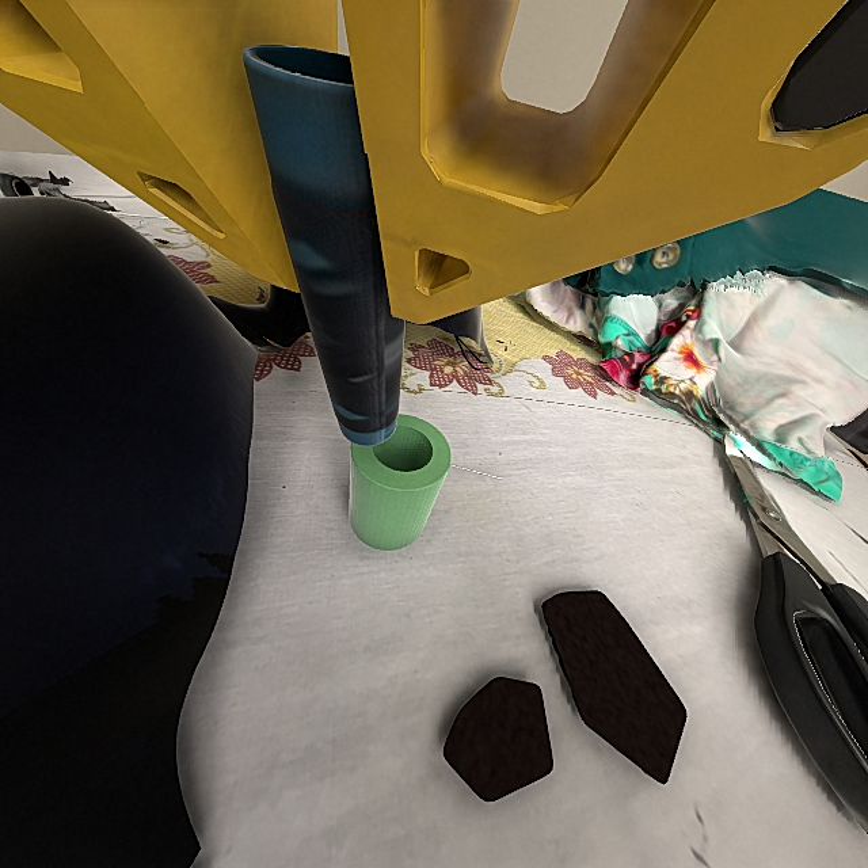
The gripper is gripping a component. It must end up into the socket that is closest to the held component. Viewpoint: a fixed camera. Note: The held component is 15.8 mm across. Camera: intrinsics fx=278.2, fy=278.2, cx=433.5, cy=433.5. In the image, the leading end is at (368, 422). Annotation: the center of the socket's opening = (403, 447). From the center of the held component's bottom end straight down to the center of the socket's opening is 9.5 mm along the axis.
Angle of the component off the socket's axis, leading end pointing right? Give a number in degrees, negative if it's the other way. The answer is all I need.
4

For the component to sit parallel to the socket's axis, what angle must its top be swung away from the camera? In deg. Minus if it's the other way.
14

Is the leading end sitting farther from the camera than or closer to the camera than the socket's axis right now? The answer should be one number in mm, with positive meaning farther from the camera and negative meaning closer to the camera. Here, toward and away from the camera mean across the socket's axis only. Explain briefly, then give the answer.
Leading end at (368, 422), socket at (403, 447)
Gap along the axis ≈ 9.5 mm
Pushed straight in, it lands at (366, 445)
Its miss has a component of 3.7 px closer to the camera
Scale that way ≈ 2.54 px/mm
Offset = 3.7 / 2.54 = 1.5 mm
So: -1.5

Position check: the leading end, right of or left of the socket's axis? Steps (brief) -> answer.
Leading end at (368, 422), socket at (403, 447)
Gap along the axis ≈ 9.5 mm
Pushed straight in, it lands at (366, 445)
Its miss has a component of 36.3 px left
Scale that way ≈ 3.45 px/mm
Offset = 36.3 / 3.45 = 10.5 mm
So: left
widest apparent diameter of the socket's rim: 61 px
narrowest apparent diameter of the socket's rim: 45 px
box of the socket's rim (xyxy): [372, 425, 432, 471]
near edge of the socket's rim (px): (401, 471)
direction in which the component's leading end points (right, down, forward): [-0.14, 0.52, 0.84]
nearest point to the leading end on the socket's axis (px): (408, 424)
